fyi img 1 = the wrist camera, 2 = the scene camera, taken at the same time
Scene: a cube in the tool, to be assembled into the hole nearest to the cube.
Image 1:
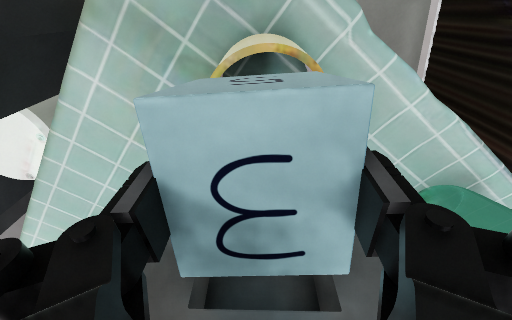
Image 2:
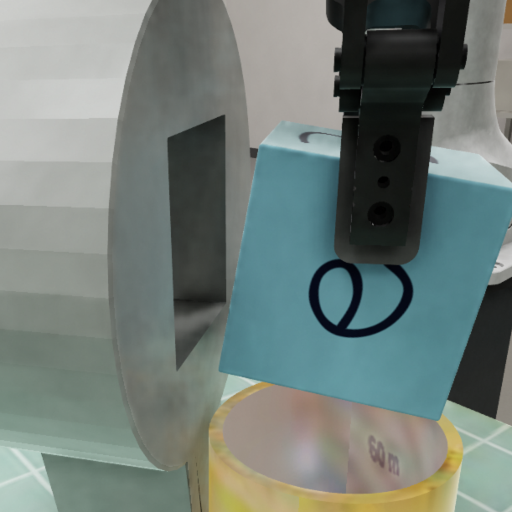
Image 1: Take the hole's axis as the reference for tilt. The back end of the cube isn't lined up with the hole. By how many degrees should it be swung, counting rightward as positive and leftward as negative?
+5.0°

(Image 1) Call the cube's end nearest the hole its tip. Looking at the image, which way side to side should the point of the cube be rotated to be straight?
Left

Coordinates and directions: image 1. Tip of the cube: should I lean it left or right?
Left.

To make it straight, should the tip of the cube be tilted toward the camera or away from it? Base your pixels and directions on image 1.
The tip should be tilted 9.7° away from the camera.

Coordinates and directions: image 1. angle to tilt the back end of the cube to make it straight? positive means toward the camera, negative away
+9.7°
